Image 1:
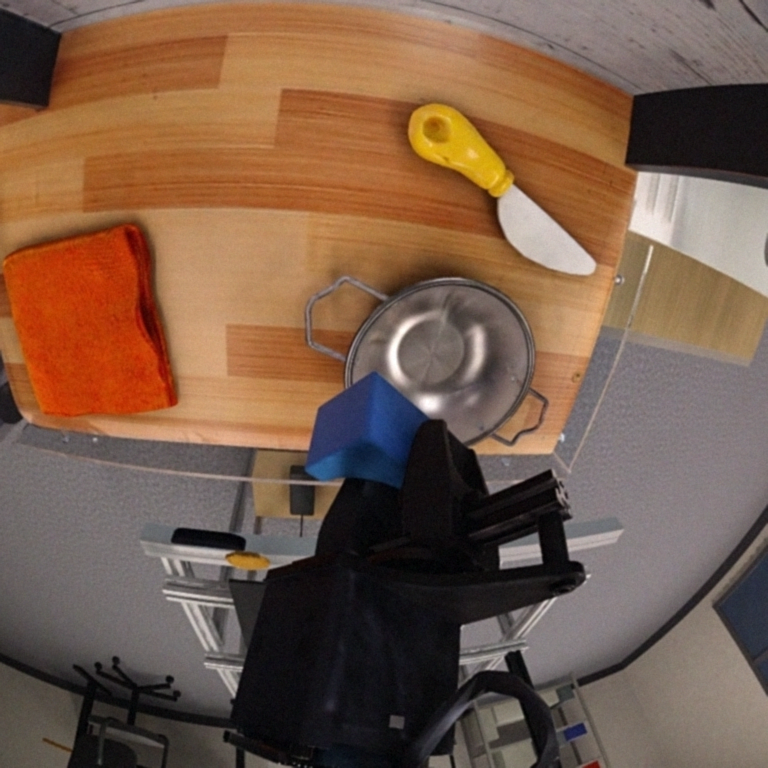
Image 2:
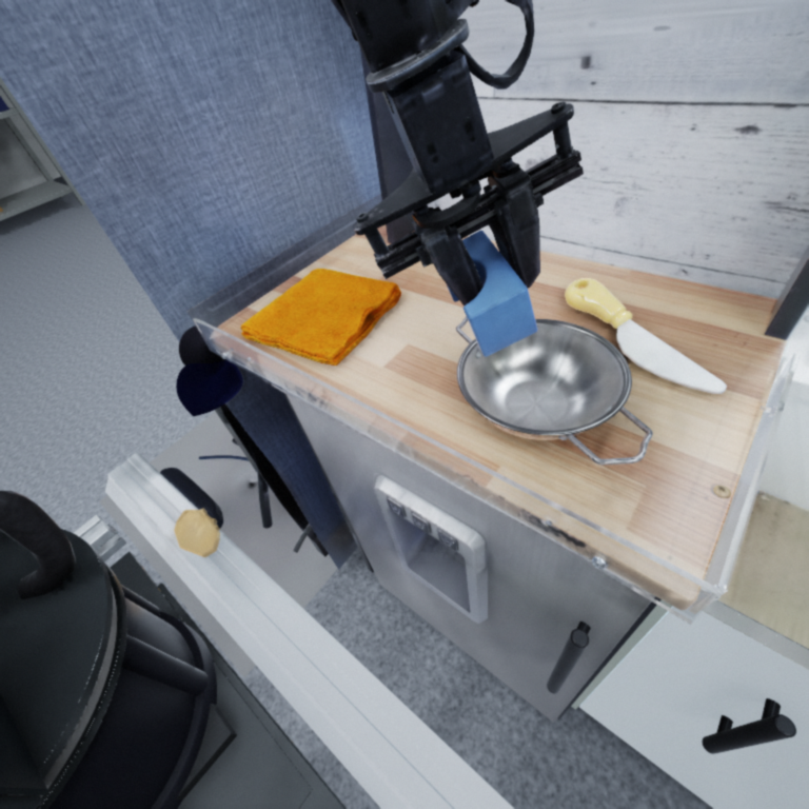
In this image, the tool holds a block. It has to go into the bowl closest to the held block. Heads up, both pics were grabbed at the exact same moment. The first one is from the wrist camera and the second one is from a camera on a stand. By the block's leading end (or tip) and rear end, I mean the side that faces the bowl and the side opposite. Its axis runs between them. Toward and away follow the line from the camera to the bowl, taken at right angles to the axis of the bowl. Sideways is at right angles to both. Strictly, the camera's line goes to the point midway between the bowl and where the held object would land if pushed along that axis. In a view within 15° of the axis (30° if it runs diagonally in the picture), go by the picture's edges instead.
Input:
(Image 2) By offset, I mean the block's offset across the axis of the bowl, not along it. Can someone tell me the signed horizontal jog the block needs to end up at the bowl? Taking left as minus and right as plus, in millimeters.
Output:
+29.2 mm

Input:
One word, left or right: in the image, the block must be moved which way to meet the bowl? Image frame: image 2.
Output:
right

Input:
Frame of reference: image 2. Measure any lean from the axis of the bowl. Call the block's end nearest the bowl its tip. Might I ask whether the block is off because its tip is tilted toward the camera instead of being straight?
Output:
No

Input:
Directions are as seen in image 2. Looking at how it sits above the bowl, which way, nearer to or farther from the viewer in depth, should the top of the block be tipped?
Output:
Away from the viewer

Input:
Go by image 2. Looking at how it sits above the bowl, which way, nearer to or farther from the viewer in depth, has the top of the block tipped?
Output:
Toward the viewer

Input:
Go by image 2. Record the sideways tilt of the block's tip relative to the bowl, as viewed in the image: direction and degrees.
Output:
Right, 13.9°

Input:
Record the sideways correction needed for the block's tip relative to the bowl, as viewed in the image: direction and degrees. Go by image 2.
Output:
Left, 13.9°

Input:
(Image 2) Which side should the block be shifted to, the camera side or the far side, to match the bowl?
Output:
The camera side, 6.1 mm.

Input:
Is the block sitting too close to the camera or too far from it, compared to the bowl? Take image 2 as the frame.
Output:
Too far

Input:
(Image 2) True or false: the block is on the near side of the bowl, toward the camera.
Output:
False
